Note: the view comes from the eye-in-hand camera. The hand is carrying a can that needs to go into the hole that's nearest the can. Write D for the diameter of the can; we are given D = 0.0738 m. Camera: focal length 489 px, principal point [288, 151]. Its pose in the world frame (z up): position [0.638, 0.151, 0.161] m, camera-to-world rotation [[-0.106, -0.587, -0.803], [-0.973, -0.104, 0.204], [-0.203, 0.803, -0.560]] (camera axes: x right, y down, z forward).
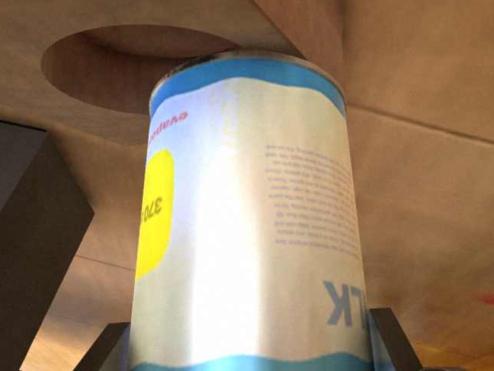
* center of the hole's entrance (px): [159, 79]
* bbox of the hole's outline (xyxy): [41, 24, 267, 115]
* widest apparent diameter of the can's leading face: 195 px
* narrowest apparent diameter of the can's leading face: 105 px
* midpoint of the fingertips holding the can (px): [254, 332]
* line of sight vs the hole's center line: 66 degrees
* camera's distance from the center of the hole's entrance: 18.1 cm
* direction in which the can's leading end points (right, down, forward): [-0.05, -0.89, 0.45]
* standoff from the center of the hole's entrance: 8 mm
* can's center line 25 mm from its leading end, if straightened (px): [251, 174]
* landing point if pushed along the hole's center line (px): [248, 92]
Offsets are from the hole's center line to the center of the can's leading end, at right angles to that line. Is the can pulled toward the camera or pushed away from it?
pushed
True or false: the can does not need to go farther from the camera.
True
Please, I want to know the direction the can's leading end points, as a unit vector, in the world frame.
[0.16, 0.23, -0.96]
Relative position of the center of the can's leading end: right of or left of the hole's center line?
right
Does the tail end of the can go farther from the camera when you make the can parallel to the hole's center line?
yes
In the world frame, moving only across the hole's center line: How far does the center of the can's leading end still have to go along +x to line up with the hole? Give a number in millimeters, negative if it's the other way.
17
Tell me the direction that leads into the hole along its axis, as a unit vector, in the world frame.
[0.36, 0.21, -0.91]
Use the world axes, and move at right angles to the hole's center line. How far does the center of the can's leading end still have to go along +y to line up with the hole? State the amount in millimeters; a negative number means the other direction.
26
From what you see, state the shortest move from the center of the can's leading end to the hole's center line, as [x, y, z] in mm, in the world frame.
[17.4, 26.5, 13.0]
